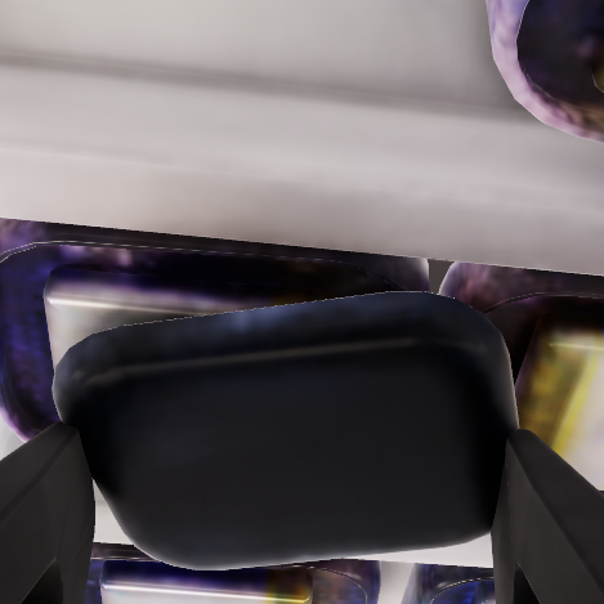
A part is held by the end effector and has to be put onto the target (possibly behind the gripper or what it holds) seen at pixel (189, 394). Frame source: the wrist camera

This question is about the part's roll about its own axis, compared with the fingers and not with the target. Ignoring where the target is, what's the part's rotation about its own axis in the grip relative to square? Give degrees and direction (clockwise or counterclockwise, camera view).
13° counterclockwise
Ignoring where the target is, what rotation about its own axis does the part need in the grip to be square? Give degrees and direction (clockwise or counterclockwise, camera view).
13° clockwise
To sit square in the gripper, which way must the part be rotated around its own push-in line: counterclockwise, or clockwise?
It must be rotated clockwise, by 13 degrees.
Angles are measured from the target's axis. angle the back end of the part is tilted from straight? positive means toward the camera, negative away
+4°
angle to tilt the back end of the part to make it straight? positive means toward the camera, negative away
-4°
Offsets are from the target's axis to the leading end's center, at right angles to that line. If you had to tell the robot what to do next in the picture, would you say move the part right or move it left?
I'd say move it left.
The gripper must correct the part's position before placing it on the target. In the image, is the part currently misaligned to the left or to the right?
To the right
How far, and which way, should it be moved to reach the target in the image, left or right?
12 mm left
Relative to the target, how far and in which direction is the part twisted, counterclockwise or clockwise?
It's twisted 17° counterclockwise.
